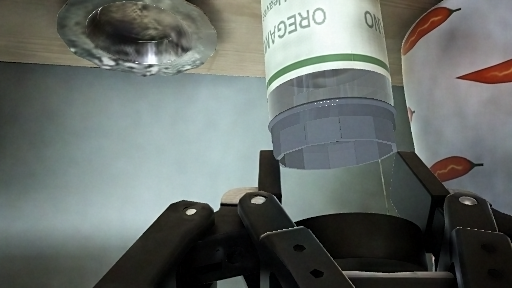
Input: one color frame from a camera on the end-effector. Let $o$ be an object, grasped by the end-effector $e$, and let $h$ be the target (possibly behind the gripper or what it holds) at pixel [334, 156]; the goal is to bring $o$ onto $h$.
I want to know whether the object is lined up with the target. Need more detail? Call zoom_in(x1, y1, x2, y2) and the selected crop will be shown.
zoom_in(260, 68, 480, 288)
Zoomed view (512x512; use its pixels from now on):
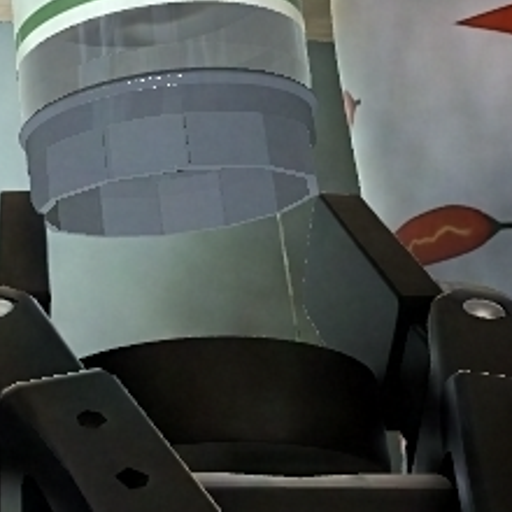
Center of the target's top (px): x=174, y=206
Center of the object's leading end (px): x=199, y=398
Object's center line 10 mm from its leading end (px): x=206, y=465
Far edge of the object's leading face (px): x=204, y=445
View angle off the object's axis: 72 degrees
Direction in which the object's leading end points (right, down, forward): [0.01, -0.86, 0.51]
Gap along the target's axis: 29.6 mm
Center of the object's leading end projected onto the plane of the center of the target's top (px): x=175, y=206

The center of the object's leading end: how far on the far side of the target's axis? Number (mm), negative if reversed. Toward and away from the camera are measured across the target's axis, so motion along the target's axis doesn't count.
-0.1

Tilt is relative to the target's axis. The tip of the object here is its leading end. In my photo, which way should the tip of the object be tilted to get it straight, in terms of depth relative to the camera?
Toward the camera

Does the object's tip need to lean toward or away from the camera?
It needs to lean toward the camera.

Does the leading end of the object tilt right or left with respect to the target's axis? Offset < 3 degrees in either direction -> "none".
none

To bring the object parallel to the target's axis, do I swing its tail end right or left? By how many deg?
Right, 1 degree
